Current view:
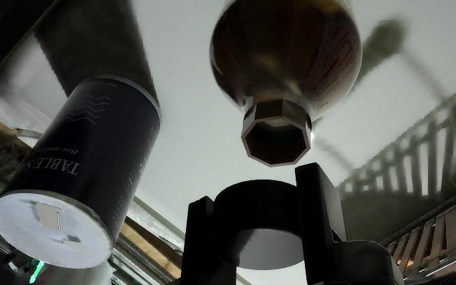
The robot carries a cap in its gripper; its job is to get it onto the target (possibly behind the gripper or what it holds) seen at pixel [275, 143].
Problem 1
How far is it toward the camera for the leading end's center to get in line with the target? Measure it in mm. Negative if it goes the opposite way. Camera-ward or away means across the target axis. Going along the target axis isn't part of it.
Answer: 2
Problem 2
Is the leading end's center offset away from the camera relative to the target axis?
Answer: yes
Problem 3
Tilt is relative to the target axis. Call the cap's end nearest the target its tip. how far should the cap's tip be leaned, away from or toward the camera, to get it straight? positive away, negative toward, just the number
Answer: +9°
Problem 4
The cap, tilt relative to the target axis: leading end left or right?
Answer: left
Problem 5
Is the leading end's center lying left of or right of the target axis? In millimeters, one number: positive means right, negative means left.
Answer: -2
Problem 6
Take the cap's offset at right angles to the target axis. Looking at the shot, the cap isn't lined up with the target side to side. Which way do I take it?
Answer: Right
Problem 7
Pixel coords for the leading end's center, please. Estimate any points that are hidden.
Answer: [261, 206]
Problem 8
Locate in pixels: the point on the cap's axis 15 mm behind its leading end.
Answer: [262, 249]
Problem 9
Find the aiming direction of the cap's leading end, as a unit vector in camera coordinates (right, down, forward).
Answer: [0.03, -0.77, 0.63]
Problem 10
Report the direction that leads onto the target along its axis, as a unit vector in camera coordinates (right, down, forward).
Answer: [0.14, -0.66, 0.74]
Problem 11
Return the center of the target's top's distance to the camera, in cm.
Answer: 15.8 cm
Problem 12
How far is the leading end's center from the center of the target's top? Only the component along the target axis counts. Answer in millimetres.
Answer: 28 mm
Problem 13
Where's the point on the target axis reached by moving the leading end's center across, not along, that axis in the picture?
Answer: [270, 202]
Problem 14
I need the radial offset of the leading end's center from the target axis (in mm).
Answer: 3 mm
